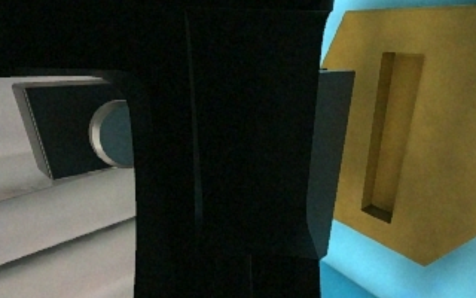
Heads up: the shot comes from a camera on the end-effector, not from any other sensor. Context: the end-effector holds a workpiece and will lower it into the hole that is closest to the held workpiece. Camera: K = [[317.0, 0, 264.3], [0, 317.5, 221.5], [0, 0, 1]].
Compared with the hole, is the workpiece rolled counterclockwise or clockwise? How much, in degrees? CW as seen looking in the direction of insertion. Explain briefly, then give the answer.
Across its leading end, its midline runs from (314, 249) to (338, 69)
Matched to the hole, that would run from (314, 248) to (338, 69)
So it's rolled about 0°
Answer: 0°
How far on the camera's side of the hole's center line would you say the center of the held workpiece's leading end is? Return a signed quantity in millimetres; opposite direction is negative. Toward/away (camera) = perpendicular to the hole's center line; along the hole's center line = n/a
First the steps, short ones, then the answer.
Leading end at (324, 171), hole at (386, 147)
Gap along the axis ≈ 49.6 mm
Pushed straight in, it lands at (389, 143)
Its miss has a component of 3.3 px closer to the camera
Scale that way ≈ 1.66 px/mm
Offset = 3.3 / 1.66 = 2.0 mm
Answer: +2.0
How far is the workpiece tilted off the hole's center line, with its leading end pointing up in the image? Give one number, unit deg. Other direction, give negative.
-1
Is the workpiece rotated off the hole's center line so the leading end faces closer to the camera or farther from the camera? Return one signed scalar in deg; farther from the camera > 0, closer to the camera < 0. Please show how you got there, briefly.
Leading end at (324, 171)
50 mm back along its center line: (244, 204)
If it were straight, that would be at (232, 211)
The difference has a component of 11.3 px closer to the camera
At about 1.22 px/mm, that's 11.3 / 1.22 = 9.3 mm
Its tail end leans asin(9.3 / 50) = 11° that way, so its leading end points farther from the camera
Answer: +11
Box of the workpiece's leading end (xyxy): [302, 67, 356, 255]
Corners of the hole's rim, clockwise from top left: (382, 51), (425, 54), (390, 224), (360, 210)
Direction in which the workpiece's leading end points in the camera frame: [0.69, -0.33, 0.65]
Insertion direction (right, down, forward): [0.78, -0.38, 0.49]
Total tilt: 11°
